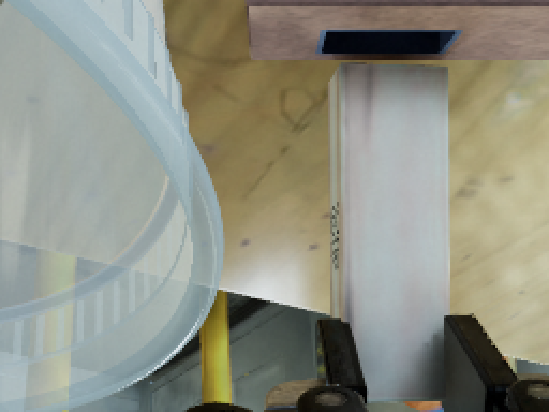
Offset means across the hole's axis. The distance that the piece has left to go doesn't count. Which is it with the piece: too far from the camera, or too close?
Too far from the camera, 12.0 mm.
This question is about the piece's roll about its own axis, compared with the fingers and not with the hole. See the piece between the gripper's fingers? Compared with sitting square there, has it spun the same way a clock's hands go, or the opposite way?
It has spun the same way as a clock's hands, by 6.8°.
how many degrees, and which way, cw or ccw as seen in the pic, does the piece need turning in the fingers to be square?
6.8° ccw
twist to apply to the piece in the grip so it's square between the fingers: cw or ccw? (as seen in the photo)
ccw
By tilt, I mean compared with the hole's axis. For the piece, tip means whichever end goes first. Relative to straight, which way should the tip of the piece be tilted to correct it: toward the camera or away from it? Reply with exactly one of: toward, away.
toward
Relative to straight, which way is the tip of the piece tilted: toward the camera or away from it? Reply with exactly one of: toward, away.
away
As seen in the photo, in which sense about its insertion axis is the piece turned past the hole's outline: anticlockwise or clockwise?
clockwise
